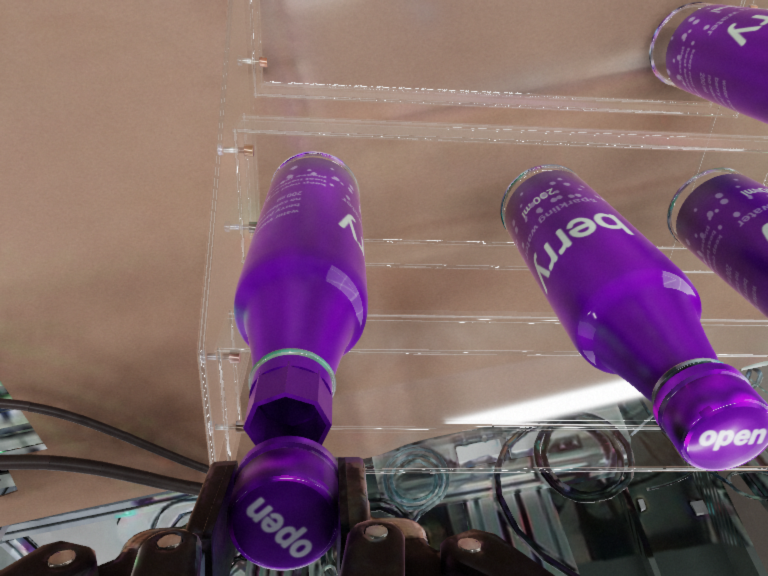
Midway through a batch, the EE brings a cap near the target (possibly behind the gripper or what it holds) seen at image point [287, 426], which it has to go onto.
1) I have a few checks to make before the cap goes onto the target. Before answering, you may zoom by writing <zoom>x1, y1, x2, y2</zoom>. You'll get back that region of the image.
<zoom>150, 336, 390, 576</zoom>
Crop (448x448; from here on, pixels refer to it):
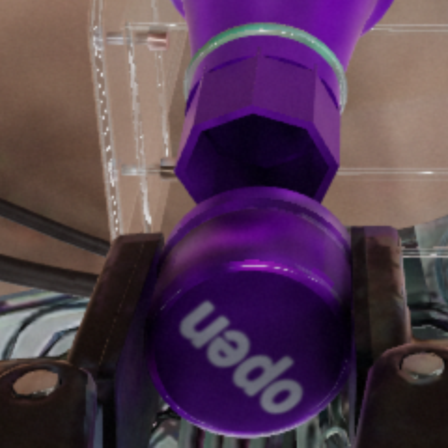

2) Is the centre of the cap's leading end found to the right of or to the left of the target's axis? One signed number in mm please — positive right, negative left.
2.0

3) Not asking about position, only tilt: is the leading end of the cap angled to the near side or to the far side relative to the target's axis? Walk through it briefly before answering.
If it were straight, the cap would be seen about 48° from end-on
It's seen about 33° from end-on
Its back end leans 48 - 33 = 15° to the near side, so its leading end points to the far side
So: far side

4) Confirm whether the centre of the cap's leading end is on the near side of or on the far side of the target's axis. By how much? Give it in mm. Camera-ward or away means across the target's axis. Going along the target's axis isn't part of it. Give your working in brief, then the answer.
Leading end at (259, 276), target at (257, 169)
Gap along the axis ≈ 9.1 mm
Pushed straight on, it lands at (264, 230)
Its miss has a component of 59.9 px to the far side
Scale that way ≈ 4.95 px/mm
Offset = 59.9 / 4.95 = 12.1 mm
So: far side, 12.1 mm

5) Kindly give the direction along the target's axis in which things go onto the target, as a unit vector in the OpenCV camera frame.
[-0.06, -0.49, 0.87]

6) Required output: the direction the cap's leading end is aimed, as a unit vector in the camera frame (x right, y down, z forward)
[-0.08, -0.25, 0.96]

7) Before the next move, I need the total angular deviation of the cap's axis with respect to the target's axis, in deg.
15 degrees
